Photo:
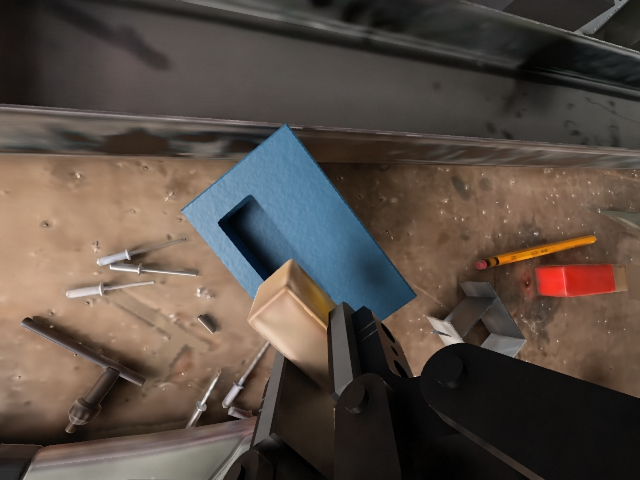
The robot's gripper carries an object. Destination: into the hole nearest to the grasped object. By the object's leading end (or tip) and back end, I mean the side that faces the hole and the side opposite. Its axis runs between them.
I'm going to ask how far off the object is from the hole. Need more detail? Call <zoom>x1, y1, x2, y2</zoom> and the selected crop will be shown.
<zoom>130, 80, 520, 470</zoom>
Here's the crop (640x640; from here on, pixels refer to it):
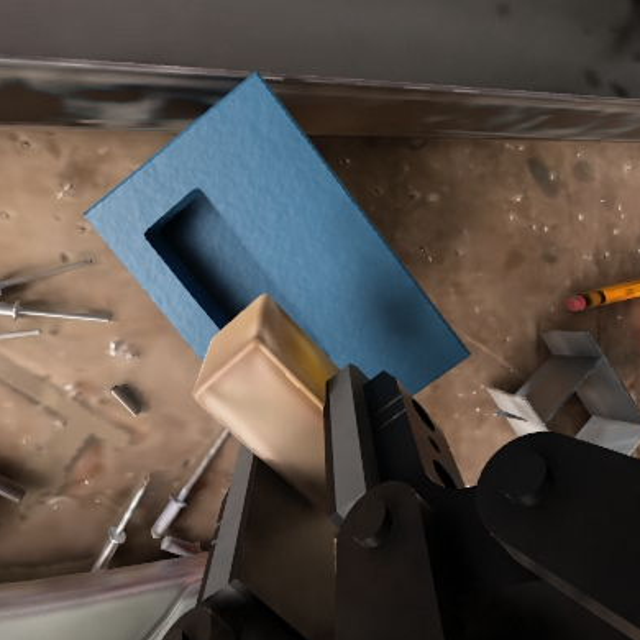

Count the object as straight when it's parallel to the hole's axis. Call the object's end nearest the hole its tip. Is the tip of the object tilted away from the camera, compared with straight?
No

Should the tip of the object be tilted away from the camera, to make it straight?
Yes

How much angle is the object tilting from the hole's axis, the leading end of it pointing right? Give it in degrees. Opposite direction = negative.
-7

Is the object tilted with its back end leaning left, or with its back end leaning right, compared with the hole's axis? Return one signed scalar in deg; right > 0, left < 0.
+7

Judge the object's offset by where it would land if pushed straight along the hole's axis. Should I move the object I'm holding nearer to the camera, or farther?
I should move it nearer.

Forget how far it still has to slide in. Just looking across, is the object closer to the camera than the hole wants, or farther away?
farther away

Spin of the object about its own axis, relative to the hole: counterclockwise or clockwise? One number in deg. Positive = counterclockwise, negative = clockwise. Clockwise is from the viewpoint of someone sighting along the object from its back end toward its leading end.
+2

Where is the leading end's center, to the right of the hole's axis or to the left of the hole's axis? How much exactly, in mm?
right, 29 mm

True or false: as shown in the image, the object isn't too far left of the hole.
True

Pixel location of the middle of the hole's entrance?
(240, 298)

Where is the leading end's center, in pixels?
(325, 403)

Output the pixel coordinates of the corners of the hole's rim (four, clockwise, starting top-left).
(140, 232), (198, 185), (337, 363), (279, 405)

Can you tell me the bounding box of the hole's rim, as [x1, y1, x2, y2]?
[140, 185, 337, 405]

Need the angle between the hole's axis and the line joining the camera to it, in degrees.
16 degrees

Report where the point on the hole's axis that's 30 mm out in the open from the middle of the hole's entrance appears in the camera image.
(215, 326)

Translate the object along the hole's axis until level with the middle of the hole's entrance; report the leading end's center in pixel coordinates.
(326, 362)

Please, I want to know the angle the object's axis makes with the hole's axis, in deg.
12 degrees
